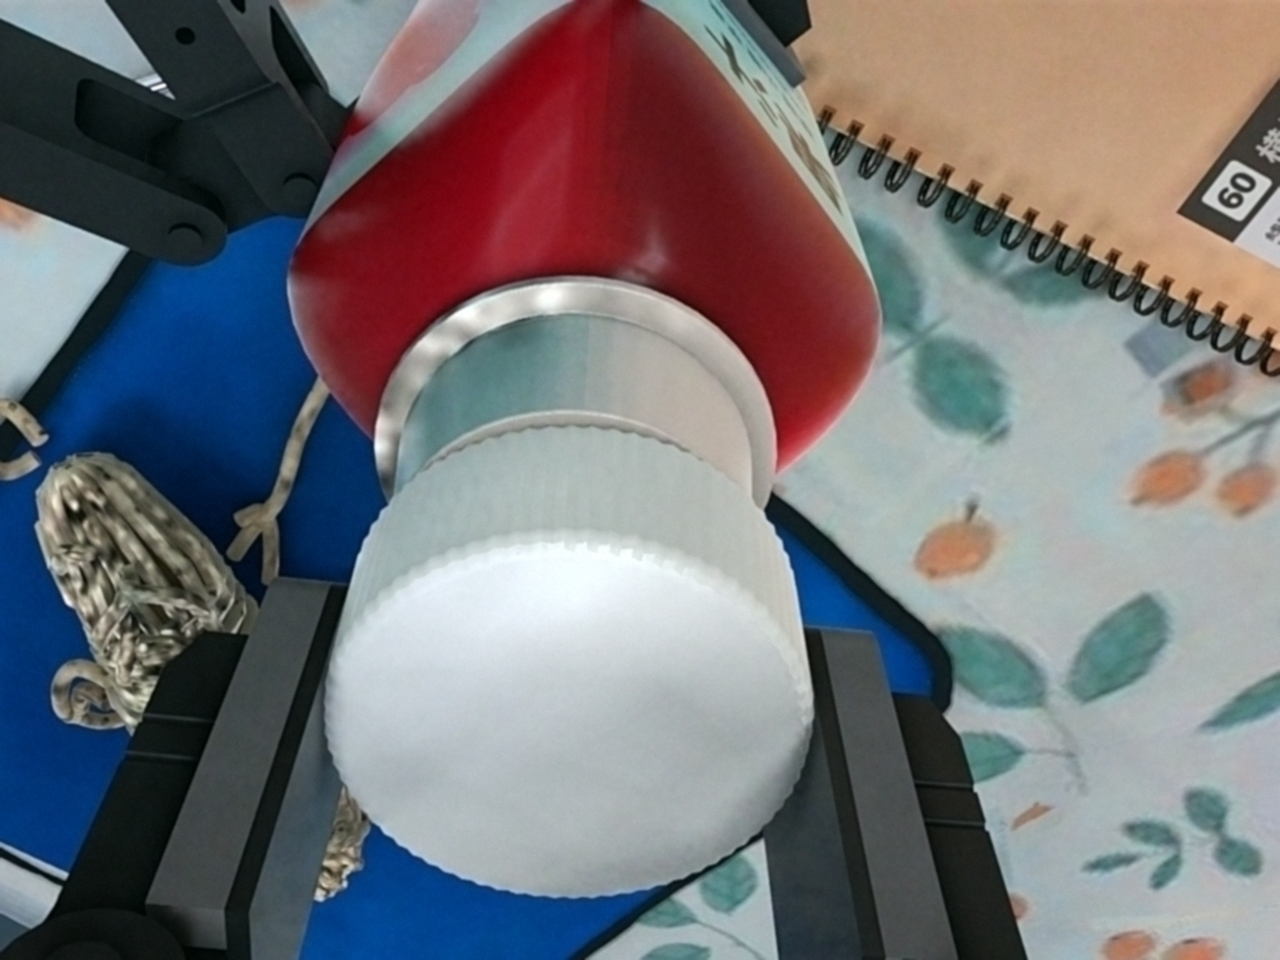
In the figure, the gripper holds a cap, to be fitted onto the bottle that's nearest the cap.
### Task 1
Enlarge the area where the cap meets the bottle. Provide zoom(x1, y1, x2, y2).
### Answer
zoom(260, 300, 880, 920)
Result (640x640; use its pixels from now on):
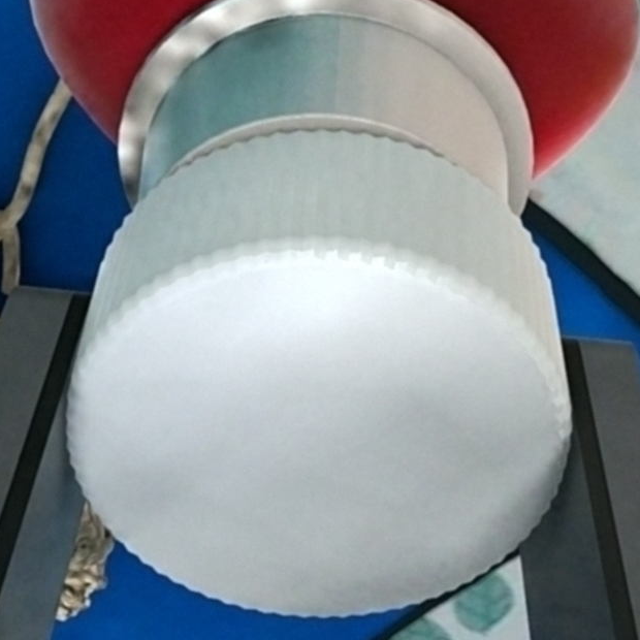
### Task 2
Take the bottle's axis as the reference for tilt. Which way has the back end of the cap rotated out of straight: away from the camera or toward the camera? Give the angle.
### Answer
Toward the camera, 2°
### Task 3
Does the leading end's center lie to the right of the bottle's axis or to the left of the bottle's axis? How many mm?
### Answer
right, 0.8 mm
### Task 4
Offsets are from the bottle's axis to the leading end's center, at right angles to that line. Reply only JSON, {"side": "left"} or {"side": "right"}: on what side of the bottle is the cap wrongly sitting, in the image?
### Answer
{"side": "right"}
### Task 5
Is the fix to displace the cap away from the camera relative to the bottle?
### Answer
No
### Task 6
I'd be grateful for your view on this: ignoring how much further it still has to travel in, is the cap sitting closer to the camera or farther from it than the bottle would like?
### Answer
farther
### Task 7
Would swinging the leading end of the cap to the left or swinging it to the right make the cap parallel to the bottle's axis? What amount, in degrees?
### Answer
right, 1°
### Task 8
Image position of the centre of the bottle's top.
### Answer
(320, 273)
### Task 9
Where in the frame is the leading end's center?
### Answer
(325, 324)
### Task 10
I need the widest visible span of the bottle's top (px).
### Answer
375 px
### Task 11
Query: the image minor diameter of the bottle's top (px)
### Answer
294 px
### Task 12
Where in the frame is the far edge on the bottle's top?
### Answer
(311, 411)
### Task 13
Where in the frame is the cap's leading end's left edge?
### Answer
(95, 311)
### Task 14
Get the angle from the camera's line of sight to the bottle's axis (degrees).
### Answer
38°
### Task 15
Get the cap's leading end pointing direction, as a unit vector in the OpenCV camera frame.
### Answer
[-0.01, -0.54, 0.84]
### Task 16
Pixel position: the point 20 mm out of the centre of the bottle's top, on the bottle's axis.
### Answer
(308, 437)
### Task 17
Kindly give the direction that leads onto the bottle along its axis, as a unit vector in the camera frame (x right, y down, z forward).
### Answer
[0.00, -0.57, 0.82]
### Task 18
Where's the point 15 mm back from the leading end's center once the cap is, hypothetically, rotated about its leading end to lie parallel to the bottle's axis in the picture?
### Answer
(317, 446)
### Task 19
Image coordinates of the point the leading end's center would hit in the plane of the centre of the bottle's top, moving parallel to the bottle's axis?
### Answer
(325, 316)
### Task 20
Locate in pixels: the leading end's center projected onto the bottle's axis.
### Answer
(319, 281)
